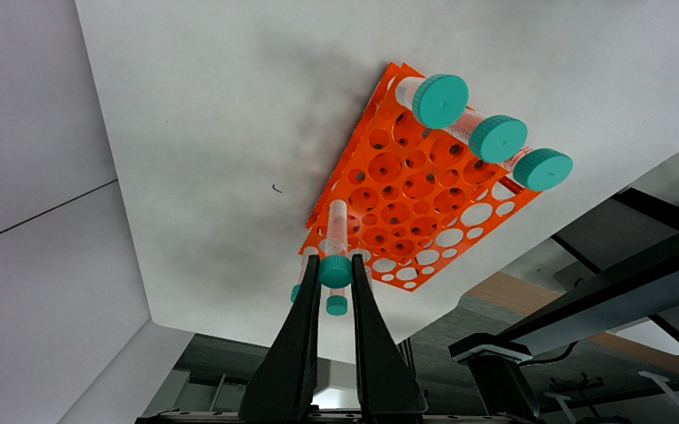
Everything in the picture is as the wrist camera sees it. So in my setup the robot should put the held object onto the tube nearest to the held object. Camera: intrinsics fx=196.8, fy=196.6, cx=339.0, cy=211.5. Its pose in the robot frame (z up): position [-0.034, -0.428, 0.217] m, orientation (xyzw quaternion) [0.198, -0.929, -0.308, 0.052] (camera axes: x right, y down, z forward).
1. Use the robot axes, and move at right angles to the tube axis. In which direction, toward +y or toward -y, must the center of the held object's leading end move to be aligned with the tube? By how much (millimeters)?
5 mm +y
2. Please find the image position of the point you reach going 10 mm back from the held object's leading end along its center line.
x=335, y=278
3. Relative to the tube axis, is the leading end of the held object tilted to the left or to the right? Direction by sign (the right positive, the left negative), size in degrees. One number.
0
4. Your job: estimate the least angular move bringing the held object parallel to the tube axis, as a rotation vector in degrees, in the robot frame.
[0, -1, 0]
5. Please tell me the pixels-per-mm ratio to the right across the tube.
1.4
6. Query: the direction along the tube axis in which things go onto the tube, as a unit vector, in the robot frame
[0.00, 0.00, -1.00]
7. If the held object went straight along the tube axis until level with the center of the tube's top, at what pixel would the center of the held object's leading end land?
x=336, y=247
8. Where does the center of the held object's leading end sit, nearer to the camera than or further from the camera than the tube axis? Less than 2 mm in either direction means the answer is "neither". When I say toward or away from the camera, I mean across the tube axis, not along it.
nearer
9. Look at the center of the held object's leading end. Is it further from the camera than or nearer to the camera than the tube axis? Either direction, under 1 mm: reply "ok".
nearer
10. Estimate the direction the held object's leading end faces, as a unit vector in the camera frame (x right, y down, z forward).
[0.03, -0.59, 0.81]
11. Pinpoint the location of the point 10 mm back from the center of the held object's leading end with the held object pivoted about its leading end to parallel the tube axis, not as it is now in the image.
x=335, y=278
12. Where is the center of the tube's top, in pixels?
x=335, y=253
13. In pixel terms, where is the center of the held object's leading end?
x=336, y=265
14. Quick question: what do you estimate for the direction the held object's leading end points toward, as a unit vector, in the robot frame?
[-0.01, 0.01, -1.00]
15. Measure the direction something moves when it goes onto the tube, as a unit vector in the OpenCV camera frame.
[0.03, -0.59, 0.80]
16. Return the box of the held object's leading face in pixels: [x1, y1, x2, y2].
[319, 254, 352, 275]
